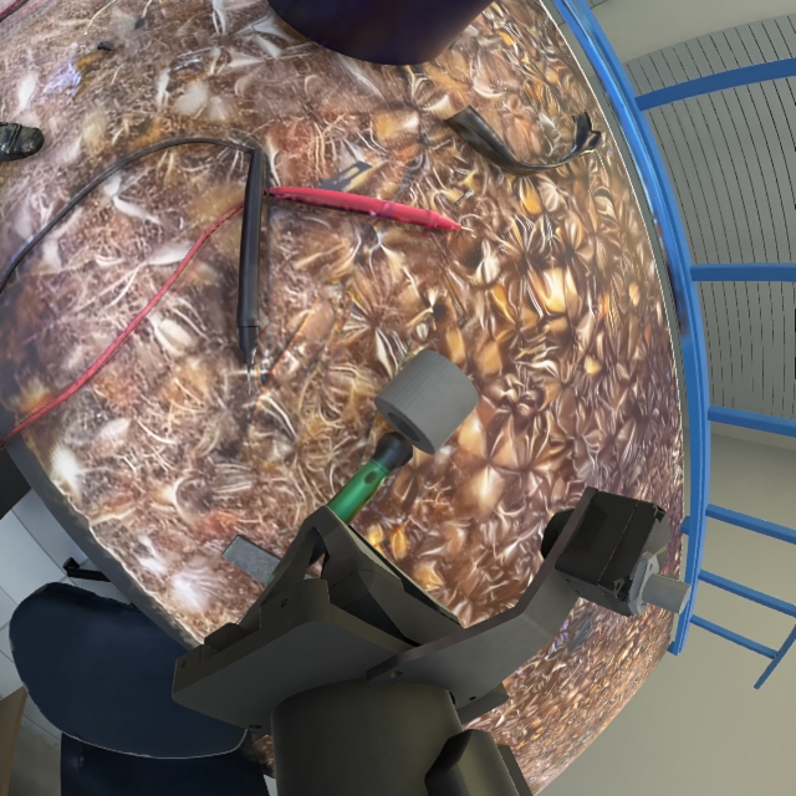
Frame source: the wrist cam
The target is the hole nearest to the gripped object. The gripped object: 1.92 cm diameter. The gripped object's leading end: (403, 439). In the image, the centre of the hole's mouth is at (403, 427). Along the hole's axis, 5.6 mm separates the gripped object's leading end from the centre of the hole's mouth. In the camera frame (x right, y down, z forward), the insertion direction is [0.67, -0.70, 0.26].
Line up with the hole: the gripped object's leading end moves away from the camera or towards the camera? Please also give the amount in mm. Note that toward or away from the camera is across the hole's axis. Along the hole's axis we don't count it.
Can't tell exactly from this view: probably between 3 mm towards and 10 mm away. A closer look or another angle would help.
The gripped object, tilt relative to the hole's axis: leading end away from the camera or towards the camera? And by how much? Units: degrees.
Away, 1°
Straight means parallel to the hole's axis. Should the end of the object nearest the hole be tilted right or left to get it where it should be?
right
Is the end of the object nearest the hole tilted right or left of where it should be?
left
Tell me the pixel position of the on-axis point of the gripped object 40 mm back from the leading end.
(351, 498)
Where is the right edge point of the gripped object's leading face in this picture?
(414, 449)
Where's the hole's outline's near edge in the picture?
(406, 423)
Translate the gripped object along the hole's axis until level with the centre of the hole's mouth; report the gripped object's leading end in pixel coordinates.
(410, 431)
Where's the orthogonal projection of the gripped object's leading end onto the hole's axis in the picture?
(396, 434)
